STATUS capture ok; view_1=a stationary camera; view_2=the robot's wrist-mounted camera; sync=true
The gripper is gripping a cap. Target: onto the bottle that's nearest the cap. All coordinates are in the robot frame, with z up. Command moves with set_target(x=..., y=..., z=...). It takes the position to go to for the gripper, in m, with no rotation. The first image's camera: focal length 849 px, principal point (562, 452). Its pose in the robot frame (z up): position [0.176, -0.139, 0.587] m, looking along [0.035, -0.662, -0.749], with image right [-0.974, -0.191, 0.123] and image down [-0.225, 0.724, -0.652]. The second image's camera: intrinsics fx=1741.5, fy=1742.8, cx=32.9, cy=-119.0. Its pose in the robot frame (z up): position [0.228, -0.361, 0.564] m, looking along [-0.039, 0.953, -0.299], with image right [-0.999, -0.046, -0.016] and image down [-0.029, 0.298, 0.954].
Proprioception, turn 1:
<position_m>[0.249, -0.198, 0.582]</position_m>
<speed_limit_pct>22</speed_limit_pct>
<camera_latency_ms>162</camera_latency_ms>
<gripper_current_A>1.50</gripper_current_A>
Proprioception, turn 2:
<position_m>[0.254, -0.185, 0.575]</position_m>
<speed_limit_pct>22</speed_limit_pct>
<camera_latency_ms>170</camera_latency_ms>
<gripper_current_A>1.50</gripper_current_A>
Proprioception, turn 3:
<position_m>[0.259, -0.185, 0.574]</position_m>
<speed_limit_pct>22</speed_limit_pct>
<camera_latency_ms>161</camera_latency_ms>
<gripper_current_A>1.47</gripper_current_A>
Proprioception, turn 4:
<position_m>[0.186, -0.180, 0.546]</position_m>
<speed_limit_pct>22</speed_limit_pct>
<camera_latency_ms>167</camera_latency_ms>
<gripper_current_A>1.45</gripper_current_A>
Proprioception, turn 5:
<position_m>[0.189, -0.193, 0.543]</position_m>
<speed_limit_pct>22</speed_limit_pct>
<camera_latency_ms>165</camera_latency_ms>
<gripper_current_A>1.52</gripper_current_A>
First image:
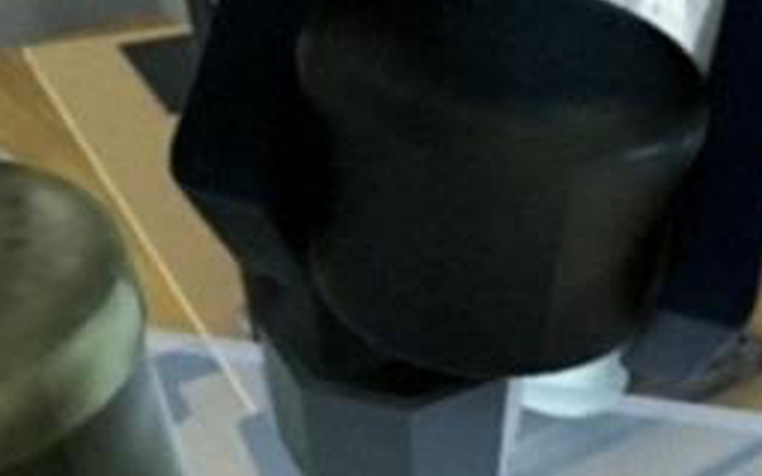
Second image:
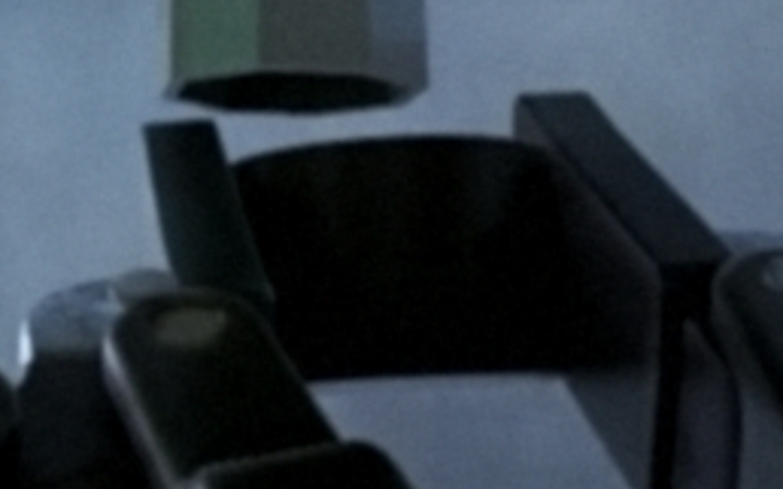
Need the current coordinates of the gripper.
[0.189, -0.193, 0.543]

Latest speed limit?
22%

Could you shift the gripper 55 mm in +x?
set_target(x=0.244, y=-0.193, z=0.543)
